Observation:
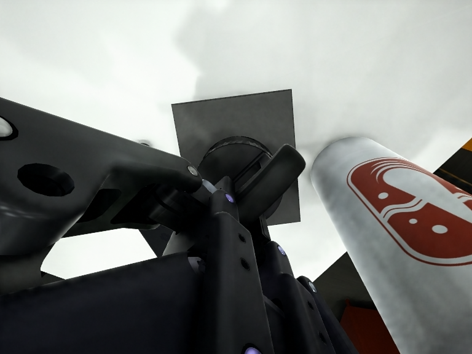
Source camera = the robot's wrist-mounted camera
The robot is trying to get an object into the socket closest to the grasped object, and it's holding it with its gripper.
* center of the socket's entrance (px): (238, 176)
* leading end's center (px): (239, 179)
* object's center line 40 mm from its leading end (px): (237, 198)
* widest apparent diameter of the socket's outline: 79 px
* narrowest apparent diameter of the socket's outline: 77 px
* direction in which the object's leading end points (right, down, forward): [0.05, -0.30, 0.95]

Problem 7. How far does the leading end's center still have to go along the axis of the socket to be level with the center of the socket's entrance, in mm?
Can't tell exactly from nearly end-on: roughly 0 to 15 mm. A side view would settle it.
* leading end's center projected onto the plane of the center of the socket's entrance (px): (238, 177)
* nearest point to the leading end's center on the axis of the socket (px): (239, 178)

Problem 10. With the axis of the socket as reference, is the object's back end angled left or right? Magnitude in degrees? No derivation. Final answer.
left, 5°

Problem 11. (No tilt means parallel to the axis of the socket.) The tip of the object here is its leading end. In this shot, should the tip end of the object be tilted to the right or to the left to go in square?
It should be tilted to the left.

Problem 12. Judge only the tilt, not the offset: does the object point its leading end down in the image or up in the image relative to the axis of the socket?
up

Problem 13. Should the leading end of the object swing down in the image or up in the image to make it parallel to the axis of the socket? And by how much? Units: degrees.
down, 7°
